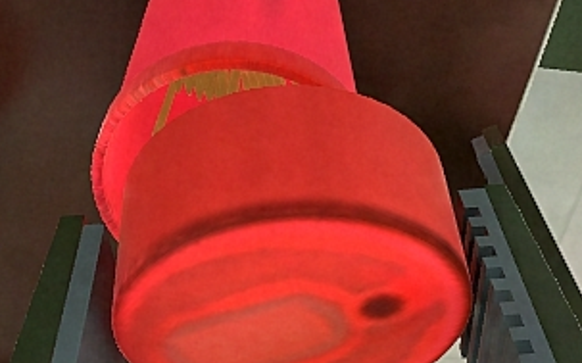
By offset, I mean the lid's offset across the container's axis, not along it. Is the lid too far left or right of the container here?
right

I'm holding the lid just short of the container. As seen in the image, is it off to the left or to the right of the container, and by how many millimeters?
To the right, 8 mm

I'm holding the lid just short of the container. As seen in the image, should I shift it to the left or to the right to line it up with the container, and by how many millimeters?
To the left, 8 mm

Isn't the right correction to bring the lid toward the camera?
No

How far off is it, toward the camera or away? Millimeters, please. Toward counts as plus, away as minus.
+1 mm

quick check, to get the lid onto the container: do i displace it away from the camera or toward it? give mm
away from the camera, 1 mm

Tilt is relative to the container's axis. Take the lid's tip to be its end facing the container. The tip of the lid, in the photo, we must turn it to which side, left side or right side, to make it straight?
right

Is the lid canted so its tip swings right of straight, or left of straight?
Left

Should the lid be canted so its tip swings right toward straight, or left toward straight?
Right

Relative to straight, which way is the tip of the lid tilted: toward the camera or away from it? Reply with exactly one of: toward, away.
toward

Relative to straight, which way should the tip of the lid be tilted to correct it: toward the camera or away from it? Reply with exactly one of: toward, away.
away

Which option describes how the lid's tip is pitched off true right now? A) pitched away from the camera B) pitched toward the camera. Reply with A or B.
B
